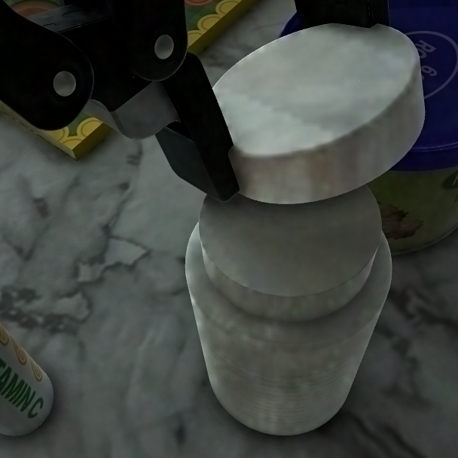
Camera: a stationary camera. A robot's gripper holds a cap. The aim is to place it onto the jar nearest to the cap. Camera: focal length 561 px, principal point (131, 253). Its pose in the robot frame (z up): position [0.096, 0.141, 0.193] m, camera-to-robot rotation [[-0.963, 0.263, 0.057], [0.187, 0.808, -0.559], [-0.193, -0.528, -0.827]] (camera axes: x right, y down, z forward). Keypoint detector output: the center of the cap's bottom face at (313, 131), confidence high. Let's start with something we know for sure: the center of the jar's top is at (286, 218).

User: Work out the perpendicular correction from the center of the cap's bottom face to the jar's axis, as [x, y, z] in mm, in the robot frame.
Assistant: [12.0, 16.7, 0.0]

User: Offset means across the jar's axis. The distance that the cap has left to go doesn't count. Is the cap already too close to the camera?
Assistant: No

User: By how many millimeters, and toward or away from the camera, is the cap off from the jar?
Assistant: 20.1 mm away from the camera.

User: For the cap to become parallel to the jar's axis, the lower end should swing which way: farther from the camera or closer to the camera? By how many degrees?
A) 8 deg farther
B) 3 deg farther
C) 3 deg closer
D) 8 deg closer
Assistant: A

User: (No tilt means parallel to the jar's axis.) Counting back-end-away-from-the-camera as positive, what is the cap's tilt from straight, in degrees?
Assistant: 8 degrees

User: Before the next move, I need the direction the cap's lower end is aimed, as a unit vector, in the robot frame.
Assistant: [-0.20, 0.23, -0.95]

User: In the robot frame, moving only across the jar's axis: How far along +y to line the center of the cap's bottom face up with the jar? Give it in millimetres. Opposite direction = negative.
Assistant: 16.7

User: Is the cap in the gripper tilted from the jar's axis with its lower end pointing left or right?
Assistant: right

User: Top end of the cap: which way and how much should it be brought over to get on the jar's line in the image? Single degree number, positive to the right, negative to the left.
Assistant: 16°
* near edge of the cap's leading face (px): (304, 204)
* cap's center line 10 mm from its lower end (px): (304, 97)
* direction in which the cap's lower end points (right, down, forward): [0.42, 0.64, 0.65]
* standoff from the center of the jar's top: 7.5 mm
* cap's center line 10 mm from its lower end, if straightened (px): (316, 99)
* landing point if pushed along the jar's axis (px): (311, 153)
